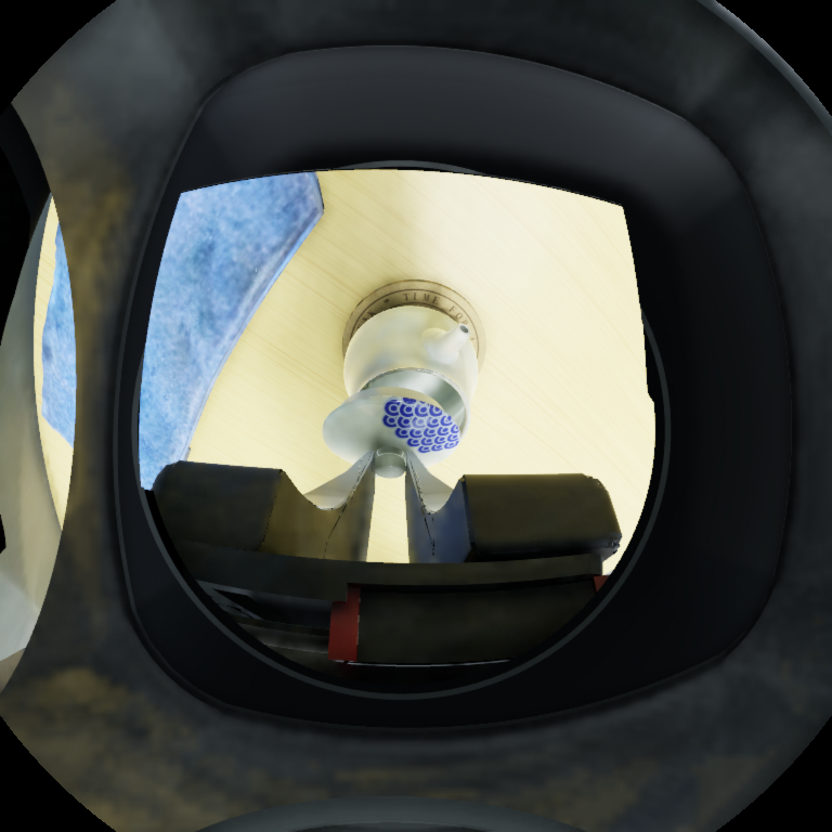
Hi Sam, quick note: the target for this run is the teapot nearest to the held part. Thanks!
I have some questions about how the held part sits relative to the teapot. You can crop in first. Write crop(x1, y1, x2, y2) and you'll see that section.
crop(250, 220, 540, 510)
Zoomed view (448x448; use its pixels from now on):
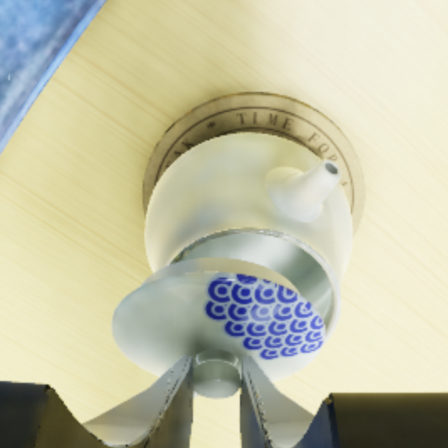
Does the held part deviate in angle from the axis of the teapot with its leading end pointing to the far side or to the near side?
Near side
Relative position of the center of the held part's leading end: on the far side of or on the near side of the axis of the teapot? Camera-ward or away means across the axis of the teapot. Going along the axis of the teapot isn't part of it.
Near side
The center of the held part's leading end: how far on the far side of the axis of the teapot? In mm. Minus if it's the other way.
-9.3
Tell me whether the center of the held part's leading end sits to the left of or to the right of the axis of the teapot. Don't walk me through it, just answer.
Left
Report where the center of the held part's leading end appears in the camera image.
x=219, y=308
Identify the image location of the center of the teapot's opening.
x=248, y=310
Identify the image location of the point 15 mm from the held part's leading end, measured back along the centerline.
x=217, y=350
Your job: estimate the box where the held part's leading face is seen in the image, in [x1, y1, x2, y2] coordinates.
[136, 254, 302, 350]
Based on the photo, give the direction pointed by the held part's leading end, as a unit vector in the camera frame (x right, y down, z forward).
[0.00, -0.82, 0.58]
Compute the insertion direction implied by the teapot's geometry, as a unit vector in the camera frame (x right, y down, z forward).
[-0.01, -0.60, 0.80]
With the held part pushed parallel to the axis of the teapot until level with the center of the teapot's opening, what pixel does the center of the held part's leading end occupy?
x=220, y=286
